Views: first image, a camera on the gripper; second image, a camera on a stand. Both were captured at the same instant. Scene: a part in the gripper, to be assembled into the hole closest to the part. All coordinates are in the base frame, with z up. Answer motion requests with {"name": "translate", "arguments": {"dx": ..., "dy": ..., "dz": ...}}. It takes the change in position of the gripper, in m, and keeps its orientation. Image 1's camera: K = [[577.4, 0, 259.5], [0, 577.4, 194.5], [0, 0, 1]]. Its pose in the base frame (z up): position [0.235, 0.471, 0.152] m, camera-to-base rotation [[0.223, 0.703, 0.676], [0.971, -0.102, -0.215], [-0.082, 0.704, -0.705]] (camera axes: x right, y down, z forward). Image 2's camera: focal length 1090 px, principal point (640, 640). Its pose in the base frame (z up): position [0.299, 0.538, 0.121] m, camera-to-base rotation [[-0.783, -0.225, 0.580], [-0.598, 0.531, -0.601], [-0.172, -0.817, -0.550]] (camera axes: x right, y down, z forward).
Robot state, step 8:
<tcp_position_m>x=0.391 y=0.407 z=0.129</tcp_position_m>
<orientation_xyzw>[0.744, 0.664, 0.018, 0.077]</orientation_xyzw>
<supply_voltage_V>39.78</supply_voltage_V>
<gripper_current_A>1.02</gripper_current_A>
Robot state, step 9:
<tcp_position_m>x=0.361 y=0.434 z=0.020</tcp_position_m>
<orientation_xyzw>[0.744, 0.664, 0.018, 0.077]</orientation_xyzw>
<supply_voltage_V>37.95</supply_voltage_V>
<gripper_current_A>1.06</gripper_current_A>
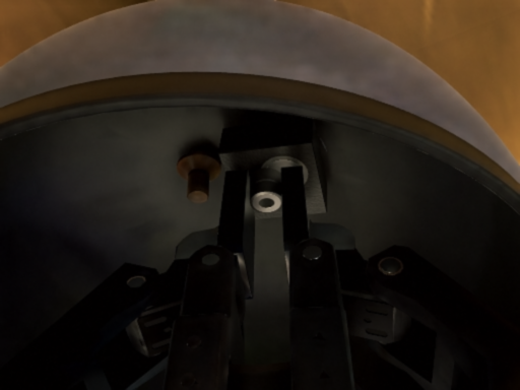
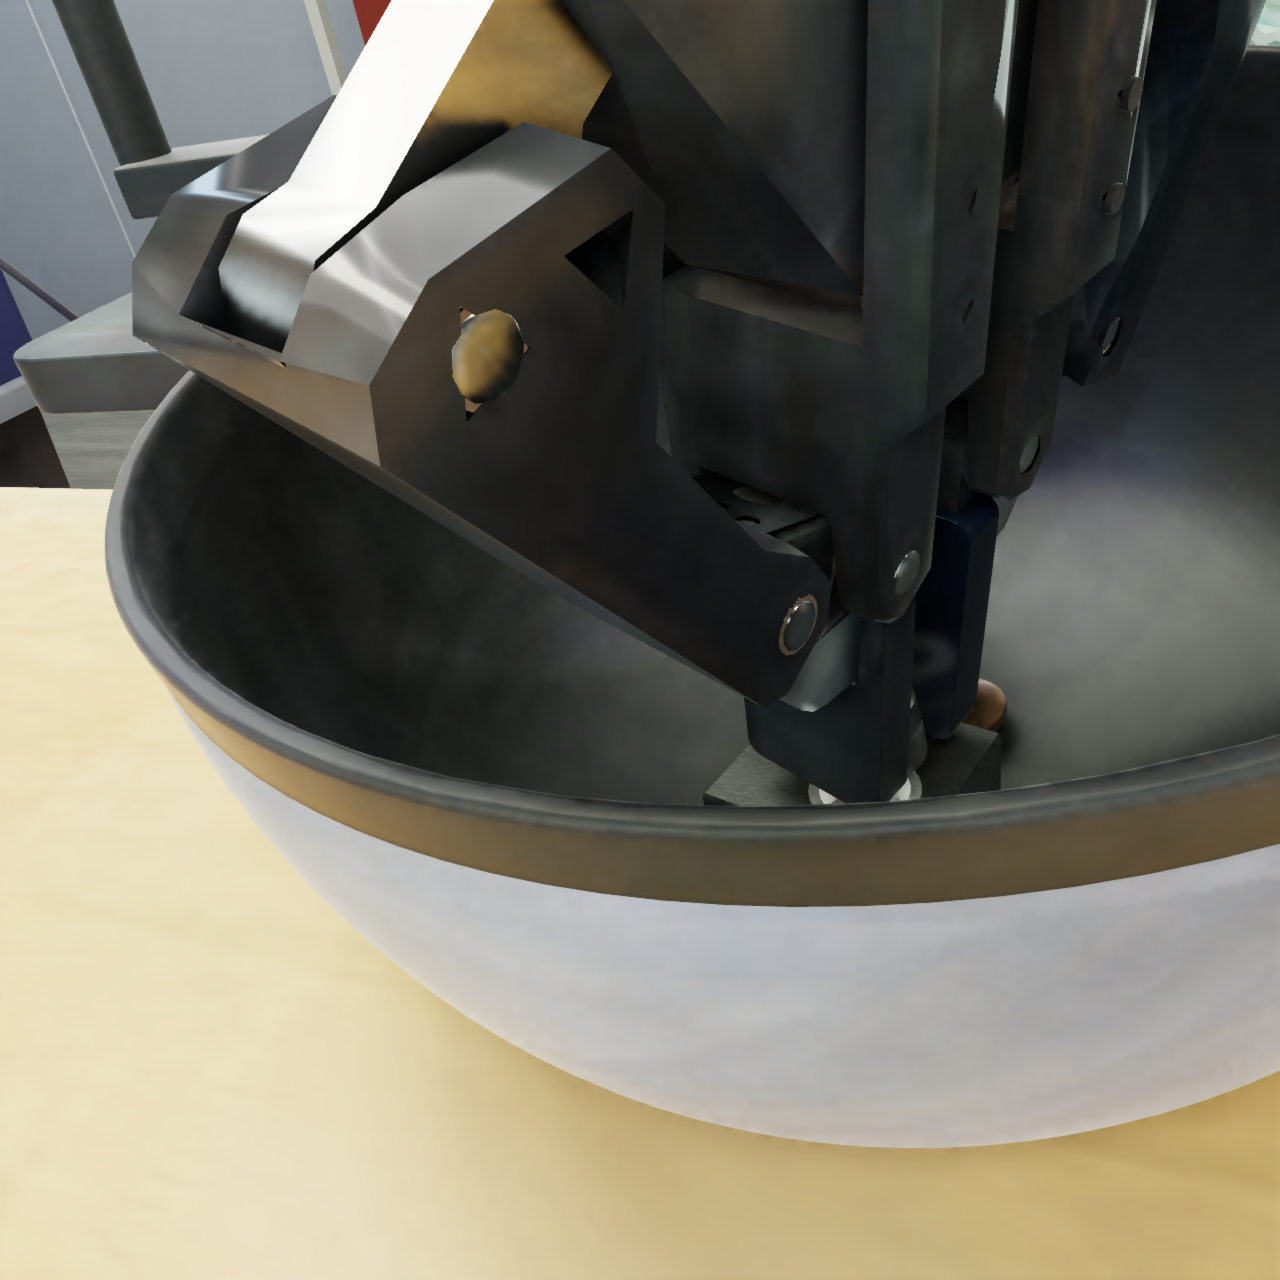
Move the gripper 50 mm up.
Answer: {"name": "translate", "arguments": {"dx": 0.000, "dy": 0.000, "dz": 0.050}}

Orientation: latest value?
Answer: [0.744, 0.664, 0.018, 0.077]

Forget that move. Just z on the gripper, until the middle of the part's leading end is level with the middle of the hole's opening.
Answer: {"name": "translate", "arguments": {"dx": 0.000, "dy": 0.000, "dz": -0.002}}
